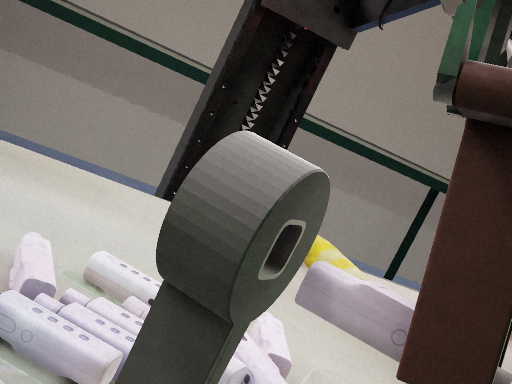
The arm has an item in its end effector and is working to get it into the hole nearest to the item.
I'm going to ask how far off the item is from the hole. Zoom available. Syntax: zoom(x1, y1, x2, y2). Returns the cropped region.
zoom(240, 150, 470, 380)
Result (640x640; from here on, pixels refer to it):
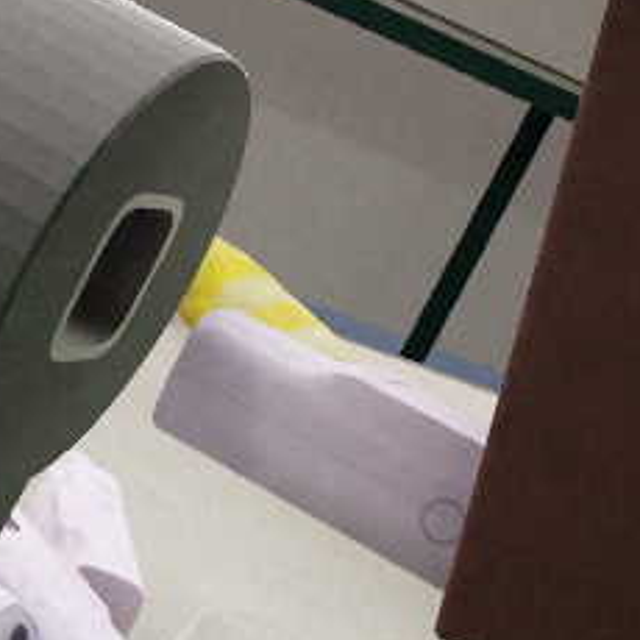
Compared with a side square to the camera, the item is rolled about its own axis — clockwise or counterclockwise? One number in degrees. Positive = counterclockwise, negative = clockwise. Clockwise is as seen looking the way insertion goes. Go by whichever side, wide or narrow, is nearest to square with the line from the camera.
11.2
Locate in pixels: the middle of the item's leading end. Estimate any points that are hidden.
(190, 363)
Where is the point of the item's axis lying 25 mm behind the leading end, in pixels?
(418, 490)
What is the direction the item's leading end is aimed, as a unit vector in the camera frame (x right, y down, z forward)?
[-0.82, -0.43, 0.37]
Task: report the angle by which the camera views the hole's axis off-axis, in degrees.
72.4°
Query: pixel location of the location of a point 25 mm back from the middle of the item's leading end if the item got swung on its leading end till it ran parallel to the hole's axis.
(414, 498)
